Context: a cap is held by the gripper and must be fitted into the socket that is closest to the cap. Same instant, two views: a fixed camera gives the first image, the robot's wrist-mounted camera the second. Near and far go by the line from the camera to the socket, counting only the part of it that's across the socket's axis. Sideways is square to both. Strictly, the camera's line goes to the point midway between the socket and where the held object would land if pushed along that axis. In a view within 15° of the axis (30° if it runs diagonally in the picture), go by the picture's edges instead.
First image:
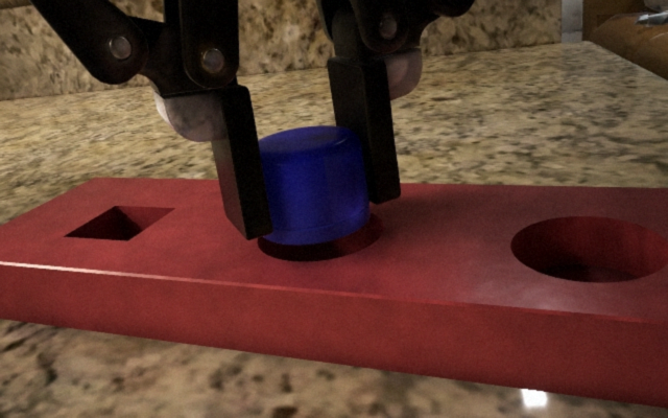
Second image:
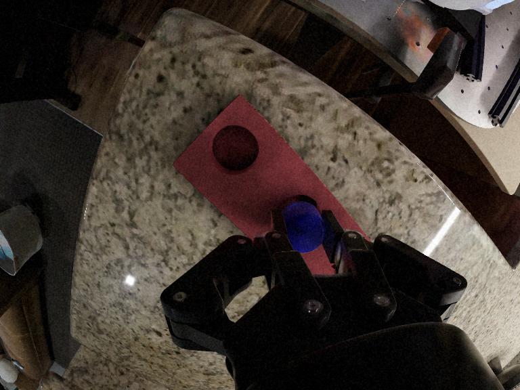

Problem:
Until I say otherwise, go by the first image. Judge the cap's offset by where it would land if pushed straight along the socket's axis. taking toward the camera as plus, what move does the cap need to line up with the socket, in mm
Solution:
+1.4 mm
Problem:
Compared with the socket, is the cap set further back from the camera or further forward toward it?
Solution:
Further back
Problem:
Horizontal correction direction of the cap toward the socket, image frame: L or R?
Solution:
R
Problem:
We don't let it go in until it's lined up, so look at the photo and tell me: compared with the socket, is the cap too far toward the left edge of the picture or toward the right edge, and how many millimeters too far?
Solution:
Toward the left edge, 1.2 mm
